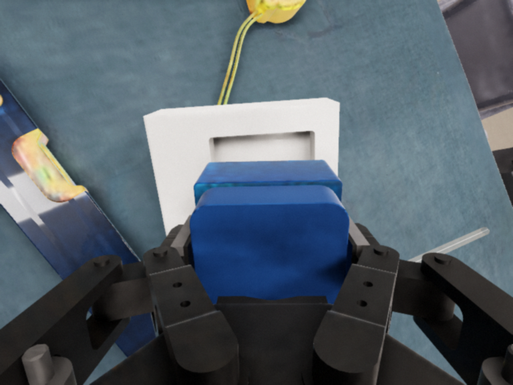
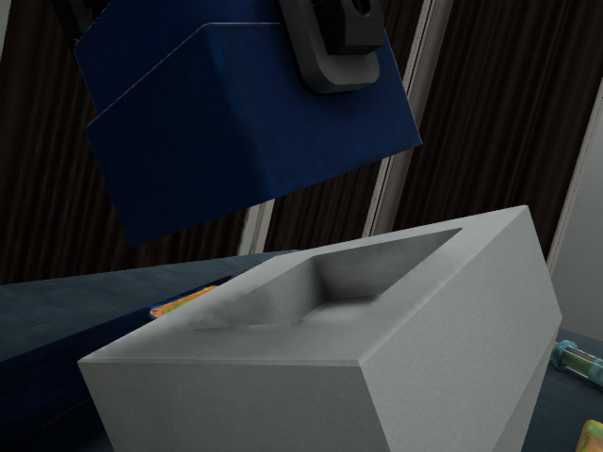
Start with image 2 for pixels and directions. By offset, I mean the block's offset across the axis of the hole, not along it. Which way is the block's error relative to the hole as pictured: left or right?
Left
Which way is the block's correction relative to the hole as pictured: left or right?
Right
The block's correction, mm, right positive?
6 mm
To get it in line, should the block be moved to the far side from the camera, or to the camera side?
To the far side from the camera, 6 mm.
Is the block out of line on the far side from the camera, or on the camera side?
On the camera side, 6 mm.
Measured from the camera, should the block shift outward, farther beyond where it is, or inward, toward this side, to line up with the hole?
Outward
